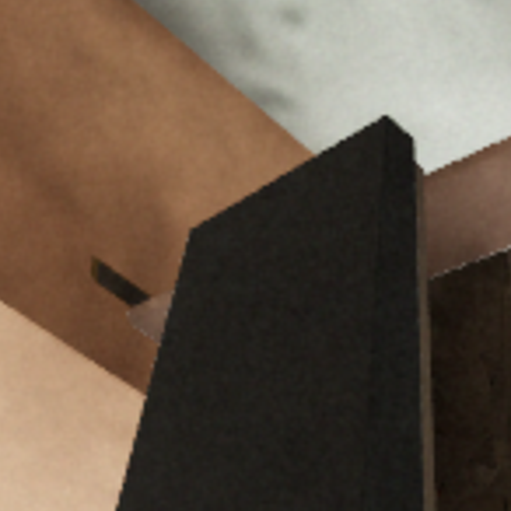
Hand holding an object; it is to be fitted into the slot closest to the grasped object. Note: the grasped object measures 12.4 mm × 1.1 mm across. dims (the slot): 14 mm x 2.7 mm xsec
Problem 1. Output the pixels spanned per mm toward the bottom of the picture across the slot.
8.5

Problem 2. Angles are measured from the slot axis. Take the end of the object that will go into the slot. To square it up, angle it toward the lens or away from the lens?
Toward the lens

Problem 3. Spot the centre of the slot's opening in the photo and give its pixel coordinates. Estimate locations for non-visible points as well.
(139,300)

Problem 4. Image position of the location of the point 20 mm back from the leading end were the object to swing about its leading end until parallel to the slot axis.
(283,282)

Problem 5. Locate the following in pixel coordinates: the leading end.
(158,343)

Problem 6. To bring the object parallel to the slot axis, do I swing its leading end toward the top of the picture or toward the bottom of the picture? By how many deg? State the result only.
2° down

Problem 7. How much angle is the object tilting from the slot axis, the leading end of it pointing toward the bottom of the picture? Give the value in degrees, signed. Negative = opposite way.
-2

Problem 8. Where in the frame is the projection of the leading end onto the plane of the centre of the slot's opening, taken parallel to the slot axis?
(146,349)

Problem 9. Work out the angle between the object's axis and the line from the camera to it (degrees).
44

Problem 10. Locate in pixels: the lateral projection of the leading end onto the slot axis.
(152,294)

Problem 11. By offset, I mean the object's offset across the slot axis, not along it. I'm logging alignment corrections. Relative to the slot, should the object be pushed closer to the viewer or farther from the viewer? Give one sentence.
It should be pushed farther from the viewer.

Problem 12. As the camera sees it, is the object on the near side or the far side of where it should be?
the near side

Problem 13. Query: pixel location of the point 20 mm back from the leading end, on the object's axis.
(283,291)

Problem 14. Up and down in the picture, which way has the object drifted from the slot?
Down

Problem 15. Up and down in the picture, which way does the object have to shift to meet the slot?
Up
